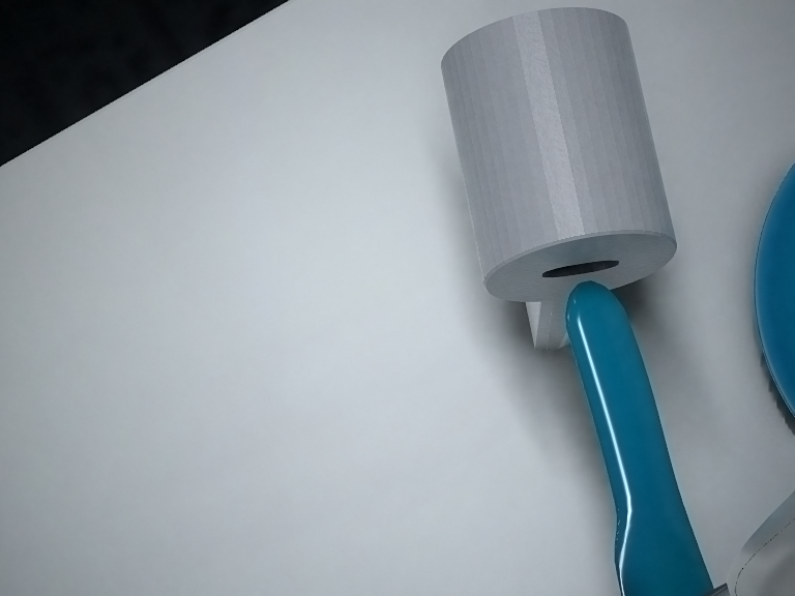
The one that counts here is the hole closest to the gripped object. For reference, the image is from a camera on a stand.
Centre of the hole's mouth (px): [580, 268]
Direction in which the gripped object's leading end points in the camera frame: [-0.23, -0.89, 0.39]
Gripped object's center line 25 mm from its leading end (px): [620, 404]
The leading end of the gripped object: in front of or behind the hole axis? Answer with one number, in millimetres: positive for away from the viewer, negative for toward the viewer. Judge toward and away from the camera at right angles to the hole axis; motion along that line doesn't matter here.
0
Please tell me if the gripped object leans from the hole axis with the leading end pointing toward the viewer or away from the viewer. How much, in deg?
5 degrees away
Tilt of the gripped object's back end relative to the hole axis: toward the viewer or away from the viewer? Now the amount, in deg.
5 degrees toward
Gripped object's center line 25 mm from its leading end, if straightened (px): [611, 410]
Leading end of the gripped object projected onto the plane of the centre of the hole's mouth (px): [582, 268]
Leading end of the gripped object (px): [585, 283]
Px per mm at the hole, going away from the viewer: 1.6
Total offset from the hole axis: 0 mm
